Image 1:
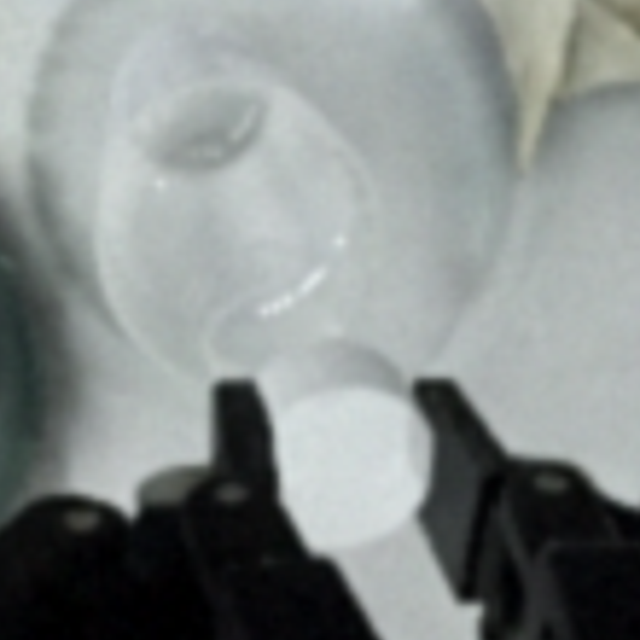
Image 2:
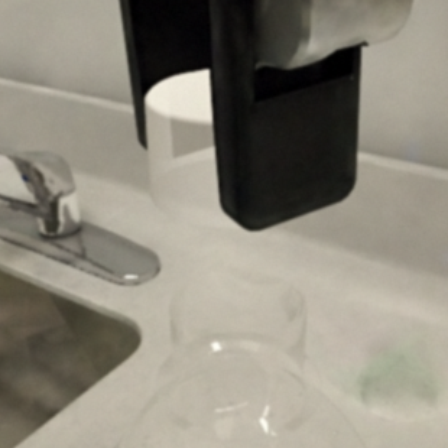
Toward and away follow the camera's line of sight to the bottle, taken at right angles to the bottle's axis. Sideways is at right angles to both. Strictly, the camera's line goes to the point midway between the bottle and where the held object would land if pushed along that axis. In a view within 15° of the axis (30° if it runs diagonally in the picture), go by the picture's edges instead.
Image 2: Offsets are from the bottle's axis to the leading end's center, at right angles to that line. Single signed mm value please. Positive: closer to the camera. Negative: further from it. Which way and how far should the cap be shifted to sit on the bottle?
6.4
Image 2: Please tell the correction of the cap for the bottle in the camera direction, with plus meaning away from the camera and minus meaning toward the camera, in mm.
-6.4 mm
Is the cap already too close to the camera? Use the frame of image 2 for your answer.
No
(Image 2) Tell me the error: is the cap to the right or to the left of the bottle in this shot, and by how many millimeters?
To the left, 0.7 millimeters
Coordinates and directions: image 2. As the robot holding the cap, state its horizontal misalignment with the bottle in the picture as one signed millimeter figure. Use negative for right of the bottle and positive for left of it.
+0.7 mm
